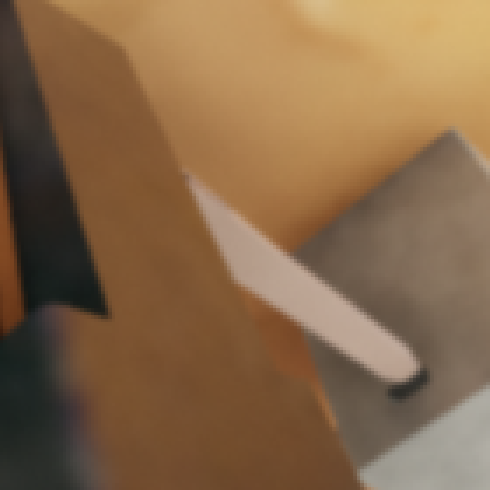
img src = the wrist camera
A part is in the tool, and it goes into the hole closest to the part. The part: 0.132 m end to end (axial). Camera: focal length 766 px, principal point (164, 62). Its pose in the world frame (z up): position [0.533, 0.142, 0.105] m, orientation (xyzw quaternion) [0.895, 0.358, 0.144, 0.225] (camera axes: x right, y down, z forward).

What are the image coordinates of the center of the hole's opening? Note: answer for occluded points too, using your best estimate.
(408, 385)
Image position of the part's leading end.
(408, 371)
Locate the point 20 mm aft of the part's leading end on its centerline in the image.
(313, 304)
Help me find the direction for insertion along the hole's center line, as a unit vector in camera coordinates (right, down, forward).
[0.70, 0.58, 0.42]
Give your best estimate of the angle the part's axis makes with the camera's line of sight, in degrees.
42
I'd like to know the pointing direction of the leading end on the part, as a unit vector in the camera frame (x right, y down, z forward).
[0.73, 0.58, 0.36]
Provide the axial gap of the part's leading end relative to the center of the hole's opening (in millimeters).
1
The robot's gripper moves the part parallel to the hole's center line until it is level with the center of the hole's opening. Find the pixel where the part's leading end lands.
(413, 375)
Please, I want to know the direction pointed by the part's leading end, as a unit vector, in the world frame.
[1.00, 0.03, 0.05]
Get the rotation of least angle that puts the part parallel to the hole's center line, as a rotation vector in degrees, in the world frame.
[0, 3, -2]
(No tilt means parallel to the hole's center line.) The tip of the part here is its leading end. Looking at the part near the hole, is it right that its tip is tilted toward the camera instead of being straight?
Yes
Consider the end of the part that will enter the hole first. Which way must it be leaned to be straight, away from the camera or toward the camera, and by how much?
Away from the camera, 3°
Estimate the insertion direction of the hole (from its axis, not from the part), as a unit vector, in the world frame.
[1.00, 0.00, 0.00]
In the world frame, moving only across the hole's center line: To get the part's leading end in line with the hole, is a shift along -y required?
Yes
